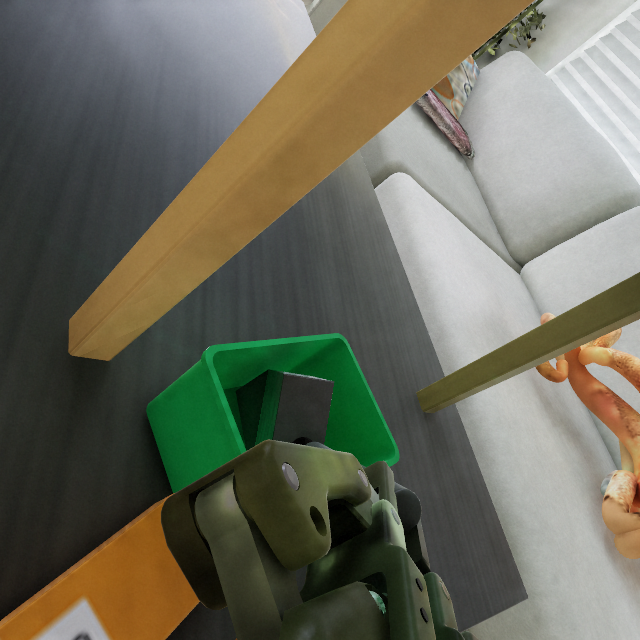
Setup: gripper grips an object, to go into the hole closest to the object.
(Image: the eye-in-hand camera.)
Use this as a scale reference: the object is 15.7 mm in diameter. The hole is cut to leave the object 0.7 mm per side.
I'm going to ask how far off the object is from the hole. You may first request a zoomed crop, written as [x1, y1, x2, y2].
[270, 390, 370, 490]
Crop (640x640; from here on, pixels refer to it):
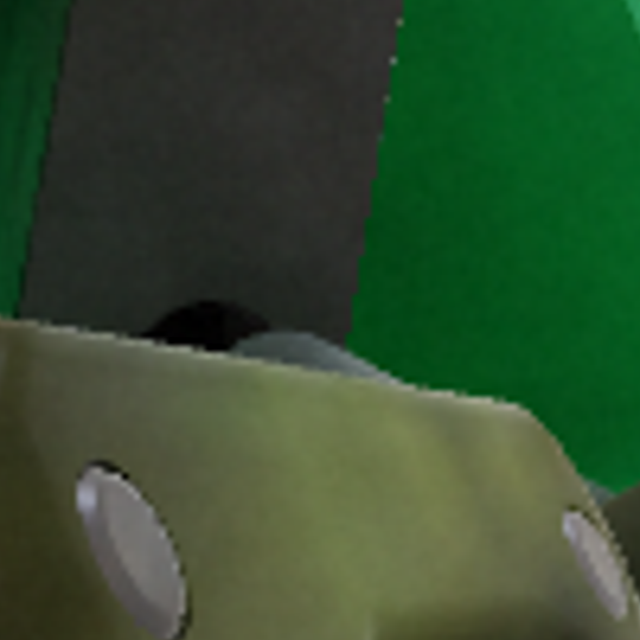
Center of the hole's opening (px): (208, 391)
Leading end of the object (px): (272, 418)
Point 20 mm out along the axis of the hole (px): (267, 439)

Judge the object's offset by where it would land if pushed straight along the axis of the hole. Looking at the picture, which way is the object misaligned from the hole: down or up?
Up
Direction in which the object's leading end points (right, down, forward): [-0.32, 0.08, 0.94]
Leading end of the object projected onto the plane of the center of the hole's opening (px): (193, 356)

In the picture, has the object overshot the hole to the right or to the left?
It has overshot to the left.
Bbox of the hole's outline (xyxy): [122, 301, 292, 481]

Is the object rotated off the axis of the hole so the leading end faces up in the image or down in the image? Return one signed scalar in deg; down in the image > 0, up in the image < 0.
2.0

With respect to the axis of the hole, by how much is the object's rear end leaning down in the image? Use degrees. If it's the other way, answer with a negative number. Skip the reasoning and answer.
-2.0
